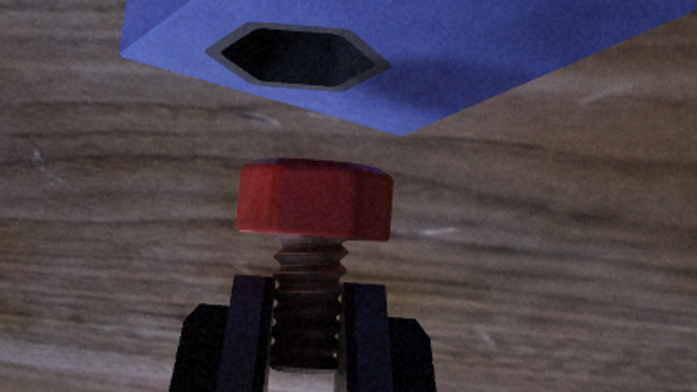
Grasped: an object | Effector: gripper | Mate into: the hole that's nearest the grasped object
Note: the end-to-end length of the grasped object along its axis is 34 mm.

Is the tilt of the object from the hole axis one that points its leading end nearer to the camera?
Yes
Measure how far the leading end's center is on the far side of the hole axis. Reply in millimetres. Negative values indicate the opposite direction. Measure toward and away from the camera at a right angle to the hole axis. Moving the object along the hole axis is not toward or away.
0
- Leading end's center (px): (318, 163)
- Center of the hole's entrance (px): (298, 58)
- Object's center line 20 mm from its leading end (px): (308, 285)
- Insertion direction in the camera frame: [0.07, -0.92, 0.38]
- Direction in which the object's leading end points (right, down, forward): [0.08, -0.99, 0.14]
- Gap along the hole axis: 18 mm
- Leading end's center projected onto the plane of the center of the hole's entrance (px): (326, 60)
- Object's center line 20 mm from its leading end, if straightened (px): (308, 282)
